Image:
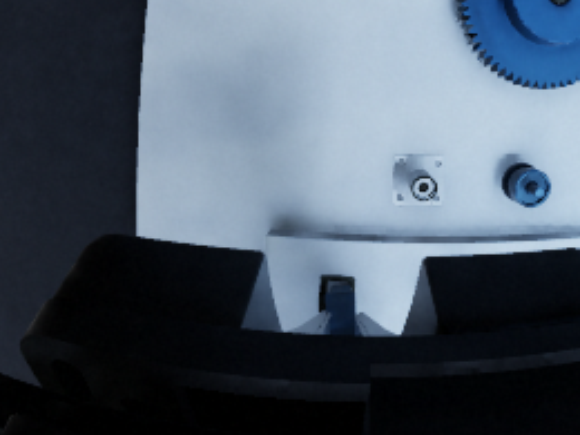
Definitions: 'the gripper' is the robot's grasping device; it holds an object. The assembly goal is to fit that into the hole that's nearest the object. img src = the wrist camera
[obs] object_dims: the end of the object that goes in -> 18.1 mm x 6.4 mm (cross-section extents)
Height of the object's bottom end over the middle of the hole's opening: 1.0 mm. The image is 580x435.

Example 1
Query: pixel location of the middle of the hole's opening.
(336, 306)
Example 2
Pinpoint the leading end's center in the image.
(343, 308)
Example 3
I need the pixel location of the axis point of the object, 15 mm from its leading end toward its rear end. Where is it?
(342, 327)
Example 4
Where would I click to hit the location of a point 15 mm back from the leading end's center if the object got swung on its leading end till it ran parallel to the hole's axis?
(341, 326)
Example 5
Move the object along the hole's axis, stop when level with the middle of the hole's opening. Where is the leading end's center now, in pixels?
(343, 307)
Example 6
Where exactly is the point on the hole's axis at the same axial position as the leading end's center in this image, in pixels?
(336, 307)
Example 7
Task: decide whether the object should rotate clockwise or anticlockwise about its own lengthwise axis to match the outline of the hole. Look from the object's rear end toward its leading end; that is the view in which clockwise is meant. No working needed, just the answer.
clockwise
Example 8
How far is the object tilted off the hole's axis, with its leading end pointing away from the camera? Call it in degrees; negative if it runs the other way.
0
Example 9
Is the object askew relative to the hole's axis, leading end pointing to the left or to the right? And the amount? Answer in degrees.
1° left
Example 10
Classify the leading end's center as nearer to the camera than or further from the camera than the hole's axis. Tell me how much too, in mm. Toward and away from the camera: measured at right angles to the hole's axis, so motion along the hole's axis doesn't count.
0.1 mm further
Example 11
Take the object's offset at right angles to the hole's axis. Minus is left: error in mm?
2.4 mm
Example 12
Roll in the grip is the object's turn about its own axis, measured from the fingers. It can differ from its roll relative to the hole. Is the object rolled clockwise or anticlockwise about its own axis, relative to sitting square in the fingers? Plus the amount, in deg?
6° anticlockwise
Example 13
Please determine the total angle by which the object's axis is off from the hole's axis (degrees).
1
